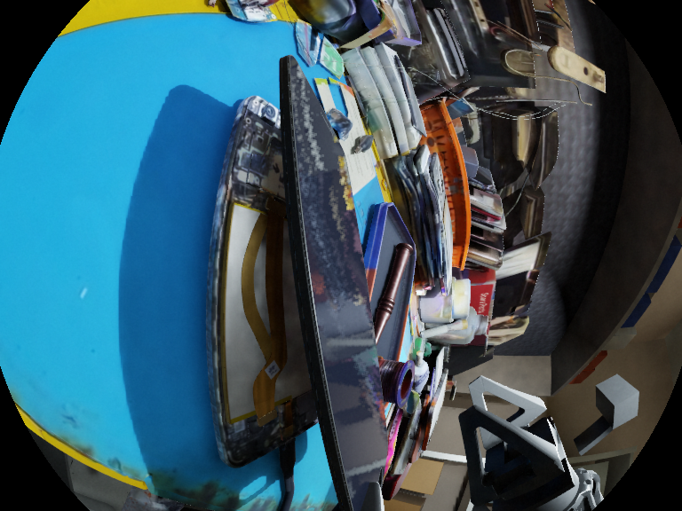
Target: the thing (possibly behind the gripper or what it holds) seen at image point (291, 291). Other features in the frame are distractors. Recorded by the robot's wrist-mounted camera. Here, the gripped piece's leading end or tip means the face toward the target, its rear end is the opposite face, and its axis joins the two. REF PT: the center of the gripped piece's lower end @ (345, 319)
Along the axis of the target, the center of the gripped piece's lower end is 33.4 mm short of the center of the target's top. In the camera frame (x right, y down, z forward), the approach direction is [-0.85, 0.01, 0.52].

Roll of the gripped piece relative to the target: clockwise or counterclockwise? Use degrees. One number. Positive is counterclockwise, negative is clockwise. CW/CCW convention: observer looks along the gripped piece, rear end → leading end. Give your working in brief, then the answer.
Across its leading end, its midline runs from (316, 116) to (371, 492)
Matched to the target, that would run from (318, 121) to (370, 497)
So it's rolled about 3° counterclockwise
Answer: 3
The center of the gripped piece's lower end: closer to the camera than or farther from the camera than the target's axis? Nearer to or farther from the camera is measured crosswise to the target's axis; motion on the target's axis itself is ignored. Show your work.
Leading end at (345, 319), target at (291, 291)
Gap along the axis ≈ 33.4 mm
Pushed straight on, it lands at (275, 308)
Its miss has a component of 13.0 px closer to the camera
Scale that way ≈ 1.61 px/mm
Offset = 13.0 / 1.61 = 8.1 mm
Answer: closer
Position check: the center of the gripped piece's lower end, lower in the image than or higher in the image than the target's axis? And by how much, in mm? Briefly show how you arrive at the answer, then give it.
Leading end at (345, 319), target at (291, 291)
Gap along the axis ≈ 33.4 mm
Pushed straight on, it lands at (275, 308)
Its miss has a component of 18.4 px down in the image
Scale that way ≈ 2.31 px/mm
Offset = 18.4 / 2.31 = 8.0 mm
Answer: 8.0 mm lower
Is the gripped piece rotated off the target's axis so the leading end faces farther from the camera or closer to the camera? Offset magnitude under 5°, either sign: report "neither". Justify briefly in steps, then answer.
Leading end at (345, 319)
10 mm back along its center line: (374, 315)
If it were straight, that would be at (372, 322)
The difference has a component of 3.2 px farther from the camera
At about 1.21 px/mm, that's 3.2 / 1.21 = 2.6 mm
Its rear end leans asin(2.6 / 10) = 15° that way, so its leading end points closer to the camera
Answer: closer
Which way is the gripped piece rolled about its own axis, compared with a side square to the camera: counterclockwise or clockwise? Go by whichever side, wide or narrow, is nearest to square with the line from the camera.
counterclockwise
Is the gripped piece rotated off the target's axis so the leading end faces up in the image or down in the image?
down
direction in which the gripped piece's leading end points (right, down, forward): [-0.96, 0.17, 0.22]
